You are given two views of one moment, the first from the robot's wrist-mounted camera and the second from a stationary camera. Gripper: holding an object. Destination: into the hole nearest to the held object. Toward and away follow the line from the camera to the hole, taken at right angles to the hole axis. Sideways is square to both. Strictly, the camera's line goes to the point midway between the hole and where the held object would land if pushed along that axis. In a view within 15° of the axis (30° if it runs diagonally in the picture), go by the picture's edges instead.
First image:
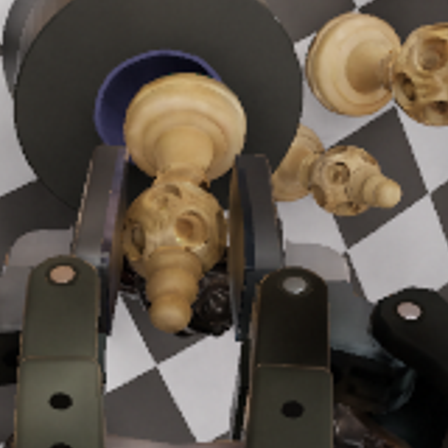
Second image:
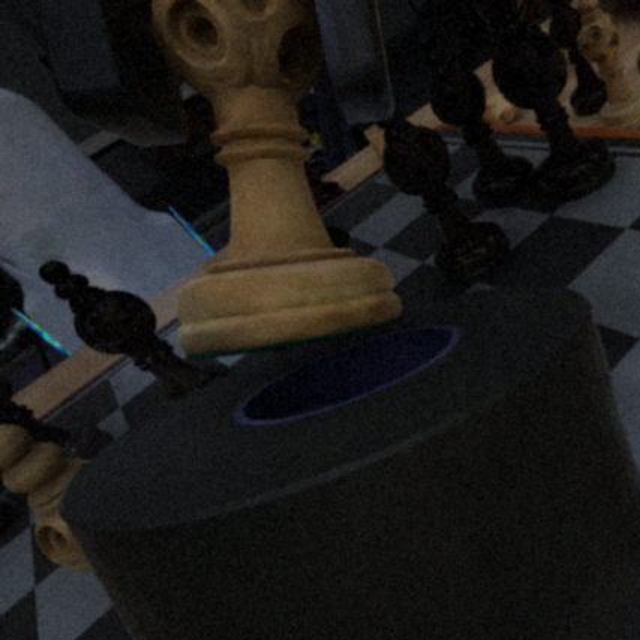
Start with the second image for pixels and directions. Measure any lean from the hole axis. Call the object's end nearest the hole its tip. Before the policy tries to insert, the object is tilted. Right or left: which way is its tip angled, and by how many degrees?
Left, 10 degrees

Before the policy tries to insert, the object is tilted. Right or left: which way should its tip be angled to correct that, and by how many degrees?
Right, 10 degrees

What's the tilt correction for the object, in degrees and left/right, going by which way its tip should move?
10° right

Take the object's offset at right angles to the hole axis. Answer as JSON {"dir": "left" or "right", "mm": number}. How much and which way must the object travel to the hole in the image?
{"dir": "right", "mm": 5.0}

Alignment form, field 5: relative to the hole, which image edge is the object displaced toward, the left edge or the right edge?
Left edge

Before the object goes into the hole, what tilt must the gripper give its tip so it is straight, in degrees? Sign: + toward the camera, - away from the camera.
-5°

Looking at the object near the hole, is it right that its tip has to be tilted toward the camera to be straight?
No
